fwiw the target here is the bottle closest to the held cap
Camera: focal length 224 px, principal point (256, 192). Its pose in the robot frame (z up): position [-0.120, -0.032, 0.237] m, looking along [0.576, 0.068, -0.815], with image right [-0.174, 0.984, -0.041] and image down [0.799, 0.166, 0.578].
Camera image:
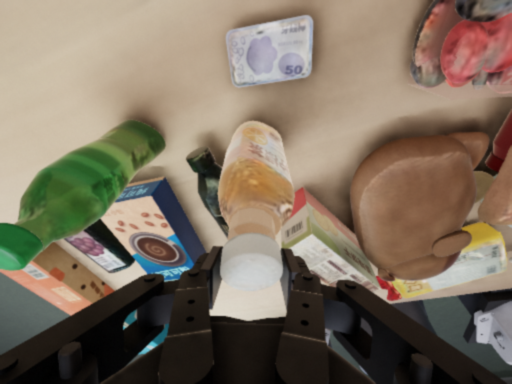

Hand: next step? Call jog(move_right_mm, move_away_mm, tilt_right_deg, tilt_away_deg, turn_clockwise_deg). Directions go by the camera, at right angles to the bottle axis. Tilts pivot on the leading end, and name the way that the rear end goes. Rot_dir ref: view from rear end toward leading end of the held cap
jog(-0.5, -3.5, -5, 0, 0)

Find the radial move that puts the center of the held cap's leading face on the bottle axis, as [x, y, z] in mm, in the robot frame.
[-3.4, -0.9, 0.0]

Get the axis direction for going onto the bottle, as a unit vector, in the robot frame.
[0.00, 0.00, -1.00]

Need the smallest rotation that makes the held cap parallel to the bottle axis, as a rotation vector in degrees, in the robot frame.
[5, 0, 0]
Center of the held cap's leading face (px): (251, 252)
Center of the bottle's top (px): (251, 238)
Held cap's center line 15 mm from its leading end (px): (251, 271)
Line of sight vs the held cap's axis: 51.0 deg
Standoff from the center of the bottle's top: 8.7 mm
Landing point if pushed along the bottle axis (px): (251, 242)
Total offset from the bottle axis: 3.6 mm
